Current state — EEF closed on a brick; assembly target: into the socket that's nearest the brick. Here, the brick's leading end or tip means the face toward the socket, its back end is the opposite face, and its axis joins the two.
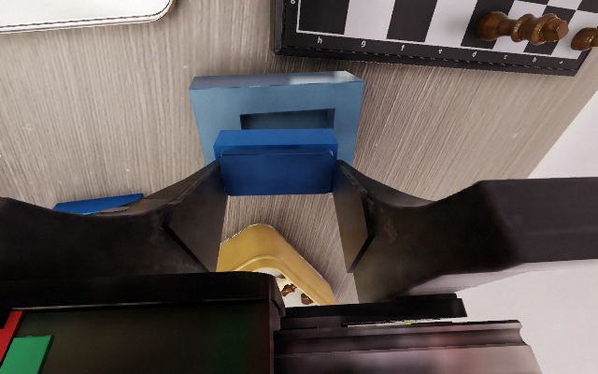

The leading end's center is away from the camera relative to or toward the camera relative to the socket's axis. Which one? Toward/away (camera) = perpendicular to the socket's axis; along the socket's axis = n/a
Toward
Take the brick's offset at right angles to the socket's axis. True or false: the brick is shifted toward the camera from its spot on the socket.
True
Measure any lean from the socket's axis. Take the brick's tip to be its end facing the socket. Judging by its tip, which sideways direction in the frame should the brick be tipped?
Left
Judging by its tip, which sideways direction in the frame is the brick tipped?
Right
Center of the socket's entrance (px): [289, 134]
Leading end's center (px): [278, 153]
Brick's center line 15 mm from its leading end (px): [277, 166]
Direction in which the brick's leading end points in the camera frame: [-0.04, -0.59, 0.80]
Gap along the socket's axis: 29.2 mm
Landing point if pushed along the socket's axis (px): [271, 135]
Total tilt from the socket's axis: 11 deg
